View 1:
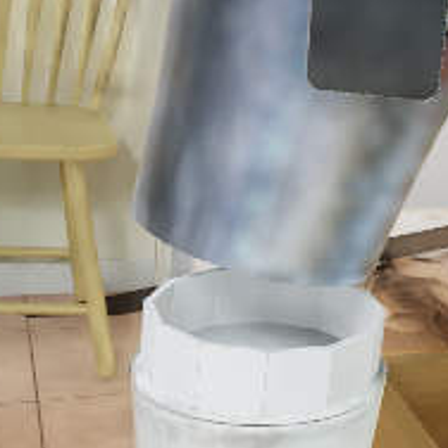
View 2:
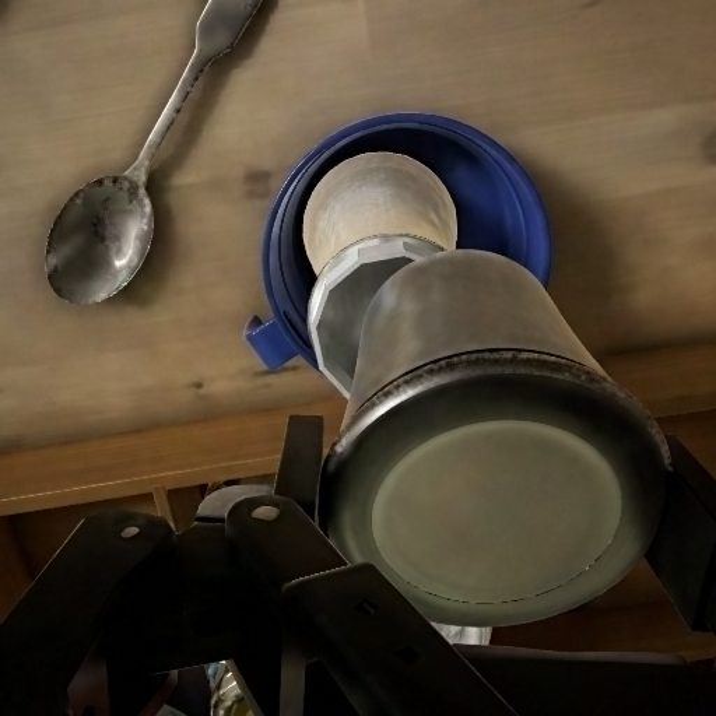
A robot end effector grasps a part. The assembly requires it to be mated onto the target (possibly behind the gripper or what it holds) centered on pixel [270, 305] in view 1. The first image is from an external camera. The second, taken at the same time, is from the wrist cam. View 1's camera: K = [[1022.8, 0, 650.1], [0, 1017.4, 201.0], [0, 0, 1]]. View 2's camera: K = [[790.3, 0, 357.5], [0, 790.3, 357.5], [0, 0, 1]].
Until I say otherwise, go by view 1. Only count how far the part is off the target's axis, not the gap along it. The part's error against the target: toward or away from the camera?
Away
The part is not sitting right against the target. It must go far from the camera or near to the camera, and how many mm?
Near to the camera, by 14.7 mm.
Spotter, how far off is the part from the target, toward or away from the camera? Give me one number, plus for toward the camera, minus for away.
-14.7 mm
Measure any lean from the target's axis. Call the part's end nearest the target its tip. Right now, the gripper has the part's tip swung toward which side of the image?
Left
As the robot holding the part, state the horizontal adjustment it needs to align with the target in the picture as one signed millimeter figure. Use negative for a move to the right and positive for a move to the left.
-3.5 mm
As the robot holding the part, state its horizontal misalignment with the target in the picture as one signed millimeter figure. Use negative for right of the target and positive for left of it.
+3.5 mm
